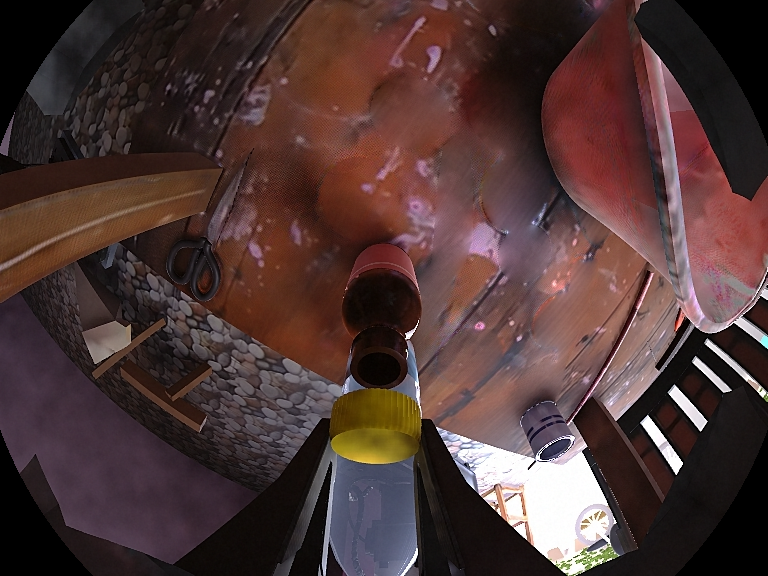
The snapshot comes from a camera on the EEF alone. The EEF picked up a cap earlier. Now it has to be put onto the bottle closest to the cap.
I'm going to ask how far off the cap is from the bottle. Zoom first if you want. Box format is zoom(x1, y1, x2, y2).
zoom(280, 310, 440, 470)
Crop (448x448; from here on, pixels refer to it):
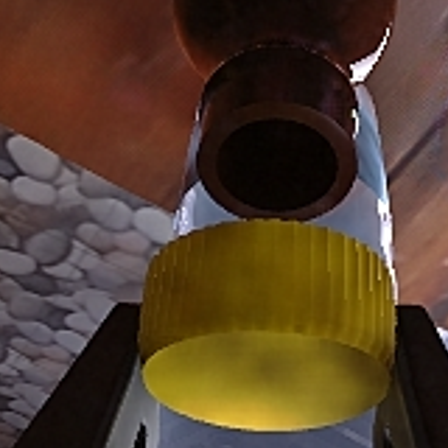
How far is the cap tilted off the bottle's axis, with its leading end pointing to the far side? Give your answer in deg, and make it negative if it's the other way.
-10
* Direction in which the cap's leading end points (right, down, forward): [0.01, -0.54, 0.84]
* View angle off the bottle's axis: 40 deg
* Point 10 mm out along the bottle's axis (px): x=274, y=210
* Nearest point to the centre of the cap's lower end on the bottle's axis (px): x=270, y=300
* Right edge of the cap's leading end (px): x=391, y=291
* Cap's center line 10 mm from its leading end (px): x=267, y=358
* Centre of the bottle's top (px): x=276, y=167
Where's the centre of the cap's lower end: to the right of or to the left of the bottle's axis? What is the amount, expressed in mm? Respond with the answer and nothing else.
Left, 0.2 mm
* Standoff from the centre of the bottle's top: 27.5 mm
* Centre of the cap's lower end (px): x=269, y=289
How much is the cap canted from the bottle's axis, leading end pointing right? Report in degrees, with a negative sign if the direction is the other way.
-1
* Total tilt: 10 deg
